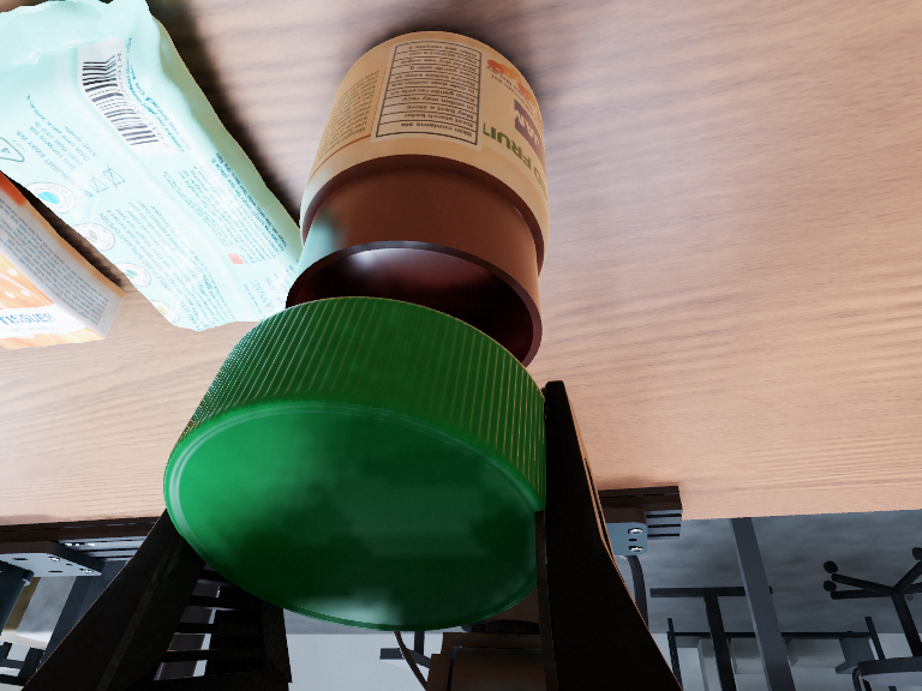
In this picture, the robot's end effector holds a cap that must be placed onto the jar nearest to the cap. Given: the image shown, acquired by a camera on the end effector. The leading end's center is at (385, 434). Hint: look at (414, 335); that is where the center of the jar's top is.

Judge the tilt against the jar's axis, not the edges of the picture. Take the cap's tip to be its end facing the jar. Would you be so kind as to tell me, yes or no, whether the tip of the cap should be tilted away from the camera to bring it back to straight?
No
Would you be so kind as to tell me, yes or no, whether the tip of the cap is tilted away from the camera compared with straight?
Yes
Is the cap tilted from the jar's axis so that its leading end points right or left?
right
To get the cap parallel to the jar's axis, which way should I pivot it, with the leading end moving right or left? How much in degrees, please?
5° left
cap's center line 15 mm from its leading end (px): (369, 494)
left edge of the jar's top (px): (284, 318)
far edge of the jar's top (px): (405, 399)
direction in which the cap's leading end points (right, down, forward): [0.09, -0.62, 0.78]
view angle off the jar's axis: 53°
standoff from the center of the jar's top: 25.8 mm
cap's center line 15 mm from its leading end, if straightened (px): (375, 505)
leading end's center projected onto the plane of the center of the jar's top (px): (399, 334)
